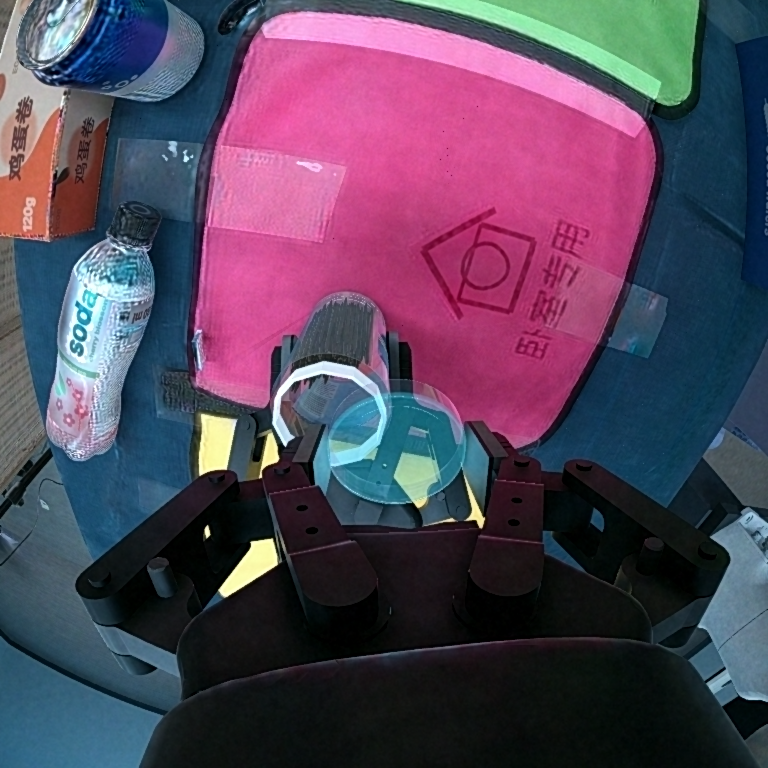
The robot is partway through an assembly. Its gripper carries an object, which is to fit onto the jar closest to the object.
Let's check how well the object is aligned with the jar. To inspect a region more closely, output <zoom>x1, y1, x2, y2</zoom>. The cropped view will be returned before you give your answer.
<zoom>290, 250, 650, 610</zoom>
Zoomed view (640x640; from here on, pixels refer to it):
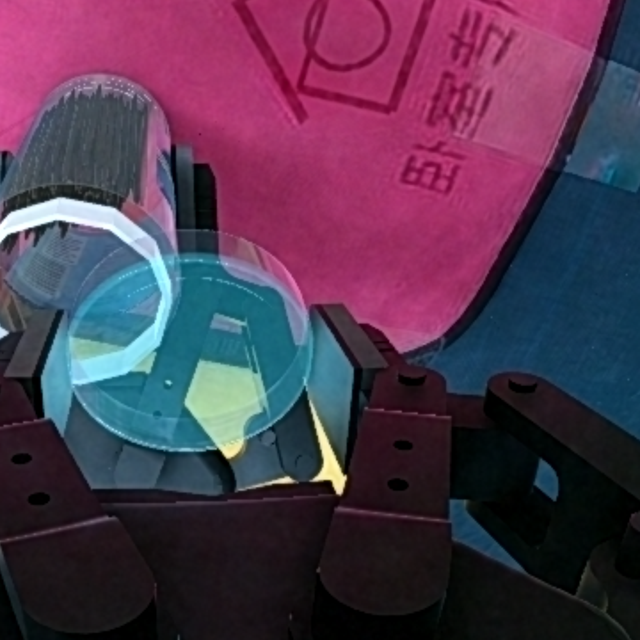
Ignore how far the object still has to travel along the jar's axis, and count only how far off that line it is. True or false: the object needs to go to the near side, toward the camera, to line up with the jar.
True
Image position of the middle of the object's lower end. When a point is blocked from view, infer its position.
[188, 333]
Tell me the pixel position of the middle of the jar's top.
[67, 306]
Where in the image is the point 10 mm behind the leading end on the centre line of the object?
[190, 360]
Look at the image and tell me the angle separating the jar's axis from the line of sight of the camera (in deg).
35
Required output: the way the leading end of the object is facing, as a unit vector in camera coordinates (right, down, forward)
[-0.02, -0.48, 0.88]
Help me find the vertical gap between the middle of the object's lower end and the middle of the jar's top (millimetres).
5.7
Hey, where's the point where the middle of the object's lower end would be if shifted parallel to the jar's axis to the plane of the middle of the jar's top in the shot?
[187, 319]
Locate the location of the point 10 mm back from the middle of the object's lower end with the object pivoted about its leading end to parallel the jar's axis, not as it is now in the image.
[189, 360]
